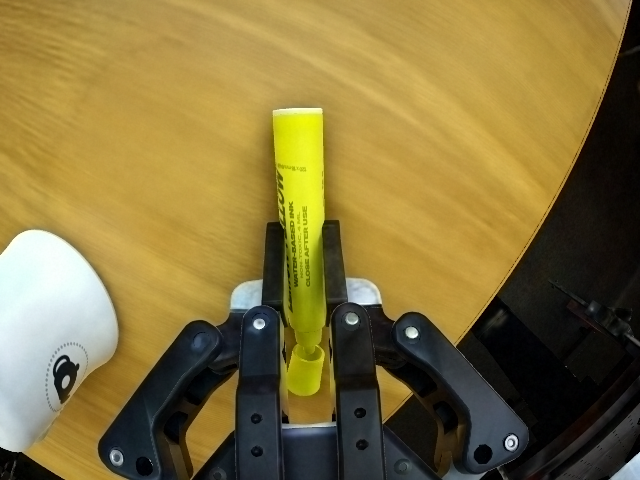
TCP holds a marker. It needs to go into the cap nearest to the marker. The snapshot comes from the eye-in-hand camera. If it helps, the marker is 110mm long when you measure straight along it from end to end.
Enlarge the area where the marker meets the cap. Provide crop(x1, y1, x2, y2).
crop(270, 300, 370, 400)
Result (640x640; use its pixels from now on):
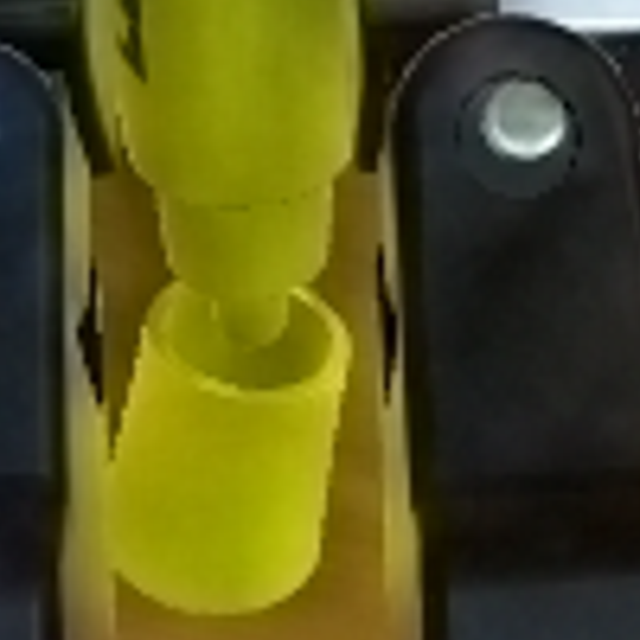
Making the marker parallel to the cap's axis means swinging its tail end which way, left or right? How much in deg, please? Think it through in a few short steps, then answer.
Leading end at (253, 344)
20 mm back along its center line: (240, 132)
If it were straight, that would be at (296, 134)
The difference has a component of 55.4 px left
At about 14.06 px/mm, that's 55.4 / 14.06 = 3.9 mm
Its tail end leans asin(3.9 / 20) = 11° that way, so its leading end points right
Answer: Right, 11 deg
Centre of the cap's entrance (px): (248, 333)
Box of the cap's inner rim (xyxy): [164, 280, 332, 389]
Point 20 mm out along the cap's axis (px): (291, 124)
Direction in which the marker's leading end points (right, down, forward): [0.03, 0.94, 0.35]
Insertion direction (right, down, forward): [-0.17, 0.93, 0.33]
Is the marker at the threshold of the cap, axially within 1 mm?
Yes
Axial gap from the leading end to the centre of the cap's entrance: 0.4 mm
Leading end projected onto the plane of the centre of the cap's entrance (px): (252, 348)
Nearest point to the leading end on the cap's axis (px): (249, 329)
